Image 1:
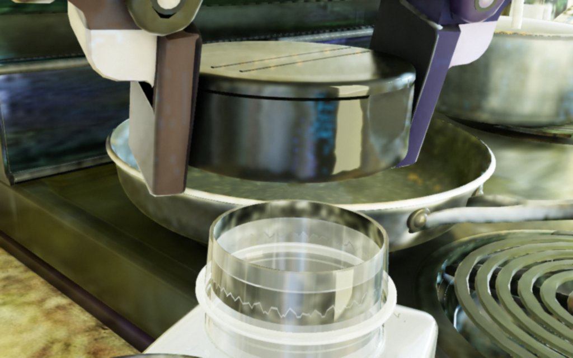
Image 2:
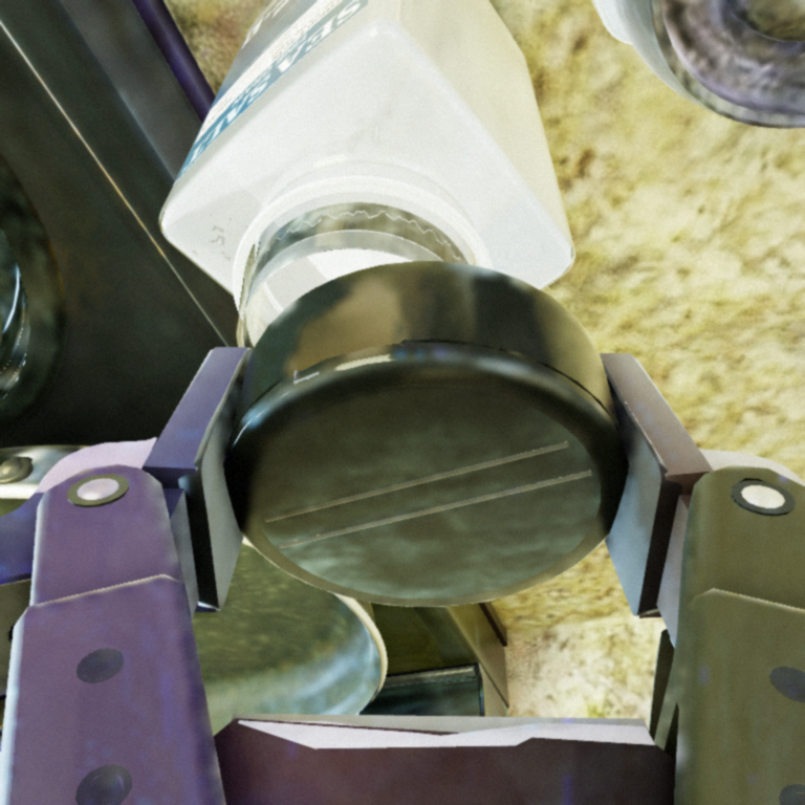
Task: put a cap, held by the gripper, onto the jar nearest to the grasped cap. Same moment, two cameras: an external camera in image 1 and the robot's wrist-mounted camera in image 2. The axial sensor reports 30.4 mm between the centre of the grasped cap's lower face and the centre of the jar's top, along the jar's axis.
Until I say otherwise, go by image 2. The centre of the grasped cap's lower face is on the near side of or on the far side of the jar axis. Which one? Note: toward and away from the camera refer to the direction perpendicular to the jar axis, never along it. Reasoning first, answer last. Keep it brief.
Image 2: leading end at [423, 407], jar at [359, 347]
Image 1: leading end at [286, 142], jar at [298, 232]
Let g be the gap along the axis, d the offset away from image 2's camera, and s the offset to the right in image 2
s ≈ 11.6 mm
In image 2 it looks 8.2 mm out along the axis: 0.66 g + 0.75 d - 0.05 s = 8.2
In image 1 it looks 20.2 mm out along the axis: 0.91 g + 0.37 d - 0.18 s = 20.2
Solving: g = 30.7 mm, d = -15.3 mm
Answer: Near side
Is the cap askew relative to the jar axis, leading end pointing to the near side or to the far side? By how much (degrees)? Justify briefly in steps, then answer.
If it were straight, the cap would be seen about 46° from end-on
It's seen about 46° from end-on
Its tail end leans 46 - 46 = 0°
Answer: 0 degrees
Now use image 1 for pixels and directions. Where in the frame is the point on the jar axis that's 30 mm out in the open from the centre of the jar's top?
[304, 124]
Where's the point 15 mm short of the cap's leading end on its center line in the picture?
[288, 77]
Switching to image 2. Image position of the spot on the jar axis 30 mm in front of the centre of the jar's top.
[348, 464]
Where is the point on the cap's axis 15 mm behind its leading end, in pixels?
[424, 484]
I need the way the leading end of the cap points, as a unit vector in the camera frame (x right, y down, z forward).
[0.01, -0.71, 0.70]
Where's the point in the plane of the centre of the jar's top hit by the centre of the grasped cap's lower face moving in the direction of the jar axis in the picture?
[423, 288]
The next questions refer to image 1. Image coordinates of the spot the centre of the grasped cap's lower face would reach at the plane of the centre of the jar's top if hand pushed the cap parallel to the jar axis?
[280, 262]
